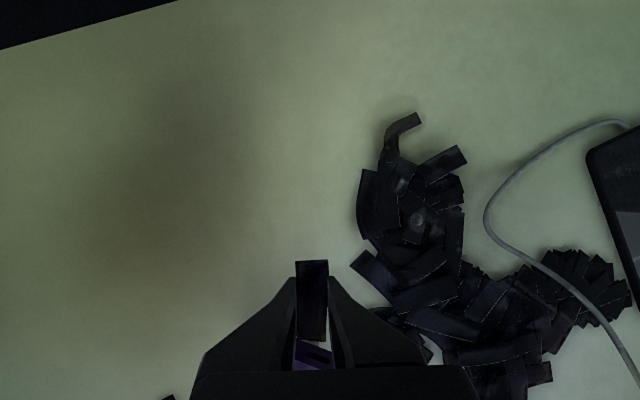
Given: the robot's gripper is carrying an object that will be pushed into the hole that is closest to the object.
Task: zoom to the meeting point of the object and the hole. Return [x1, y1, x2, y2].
[250, 240, 410, 400]
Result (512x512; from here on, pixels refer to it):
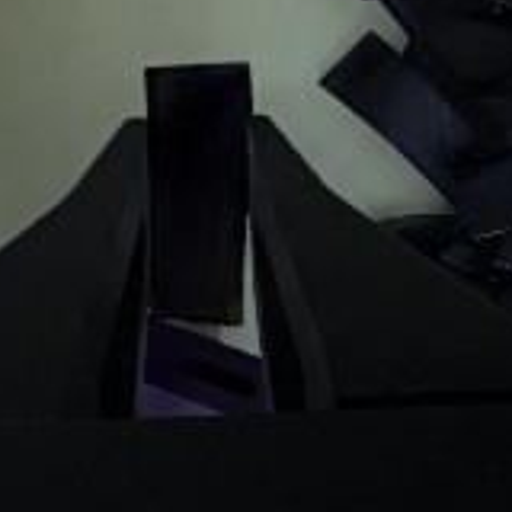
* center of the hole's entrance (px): (201, 370)
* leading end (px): (196, 322)
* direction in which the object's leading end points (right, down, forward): [-0.04, 0.93, 0.36]
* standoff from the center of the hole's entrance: 3 mm
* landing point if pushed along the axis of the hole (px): (191, 335)
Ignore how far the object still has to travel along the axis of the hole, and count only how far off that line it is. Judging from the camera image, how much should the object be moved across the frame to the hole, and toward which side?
4 mm toward the right
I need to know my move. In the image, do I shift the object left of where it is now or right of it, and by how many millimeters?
Right of it, 4 mm
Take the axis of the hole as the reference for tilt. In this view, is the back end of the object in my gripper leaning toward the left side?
Yes
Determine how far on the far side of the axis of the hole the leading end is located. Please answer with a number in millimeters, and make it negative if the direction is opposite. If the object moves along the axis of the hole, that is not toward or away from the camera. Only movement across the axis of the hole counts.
6
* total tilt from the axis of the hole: 15°
